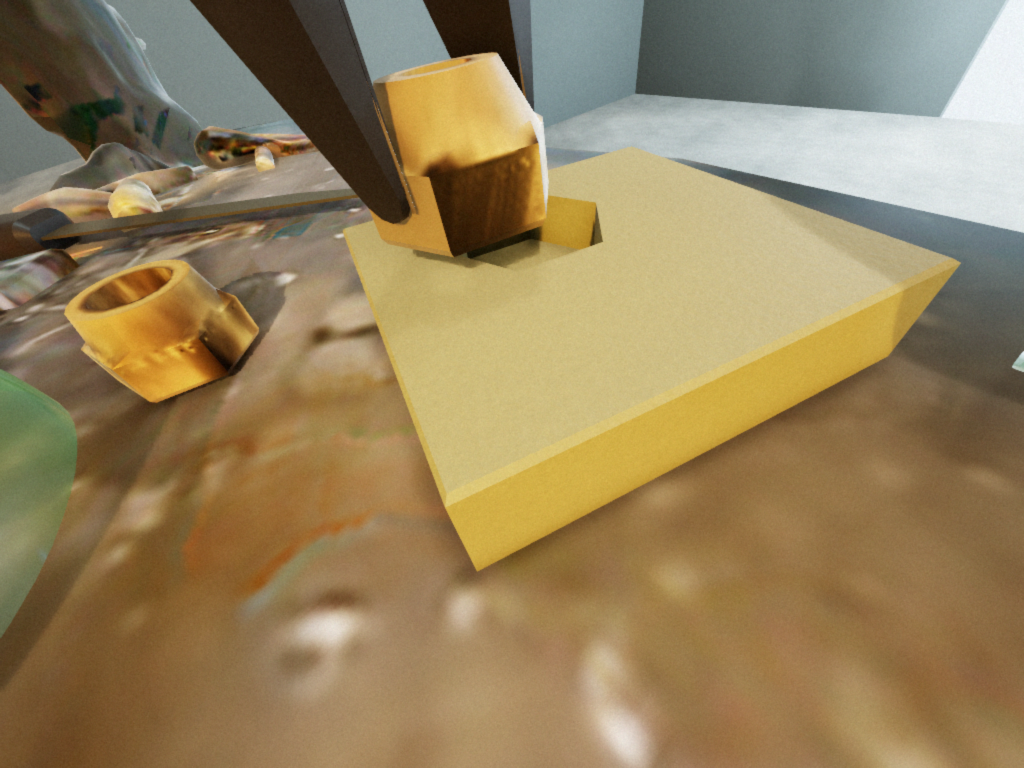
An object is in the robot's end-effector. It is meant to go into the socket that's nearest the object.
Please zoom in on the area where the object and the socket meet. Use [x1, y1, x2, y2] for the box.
[120, 30, 660, 570]
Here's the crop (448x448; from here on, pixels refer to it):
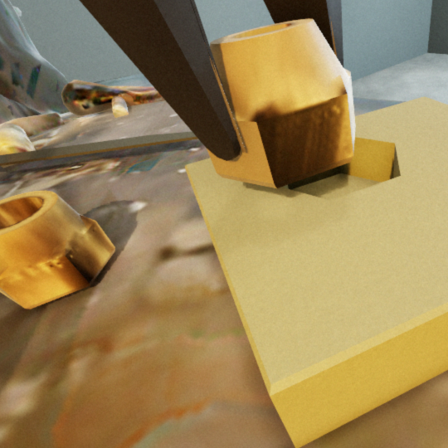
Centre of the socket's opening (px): x=334, y=162
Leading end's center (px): x=290, y=154
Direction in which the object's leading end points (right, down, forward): [0.16, 0.71, 0.69]
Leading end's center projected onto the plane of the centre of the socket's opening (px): x=298, y=196
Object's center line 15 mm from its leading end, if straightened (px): x=272, y=57
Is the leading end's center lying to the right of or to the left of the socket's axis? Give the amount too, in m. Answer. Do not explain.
Left, 0.009 m
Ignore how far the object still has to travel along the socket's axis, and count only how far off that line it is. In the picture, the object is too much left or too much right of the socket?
Too much left
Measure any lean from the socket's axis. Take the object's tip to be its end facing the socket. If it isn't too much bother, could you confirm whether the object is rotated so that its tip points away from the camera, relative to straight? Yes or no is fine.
No
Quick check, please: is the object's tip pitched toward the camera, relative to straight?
Yes
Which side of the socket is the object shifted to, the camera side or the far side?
The camera side, 13 mm.
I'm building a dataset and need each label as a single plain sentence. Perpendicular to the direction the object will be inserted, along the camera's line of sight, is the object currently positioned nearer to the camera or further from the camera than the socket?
It is positioned nearer to the camera.
